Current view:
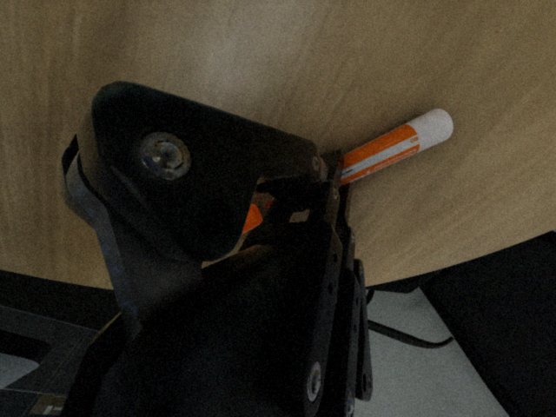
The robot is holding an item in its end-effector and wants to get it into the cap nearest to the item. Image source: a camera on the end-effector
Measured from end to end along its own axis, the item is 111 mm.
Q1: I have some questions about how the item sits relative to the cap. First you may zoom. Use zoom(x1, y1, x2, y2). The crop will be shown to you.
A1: zoom(200, 170, 300, 270)
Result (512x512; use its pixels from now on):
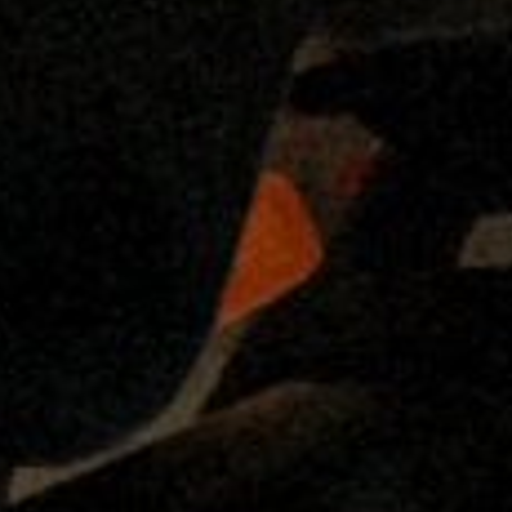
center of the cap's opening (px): [294, 220]
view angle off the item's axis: 75.8°
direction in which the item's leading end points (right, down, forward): [-0.89, 0.42, 0.19]
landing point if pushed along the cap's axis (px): [285, 211]
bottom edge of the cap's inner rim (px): [314, 262]
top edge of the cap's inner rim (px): [274, 178]

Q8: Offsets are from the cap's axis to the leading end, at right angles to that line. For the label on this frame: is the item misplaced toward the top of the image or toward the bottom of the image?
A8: Top
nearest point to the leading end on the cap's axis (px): [350, 194]
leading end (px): [341, 184]
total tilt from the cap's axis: 0.6°
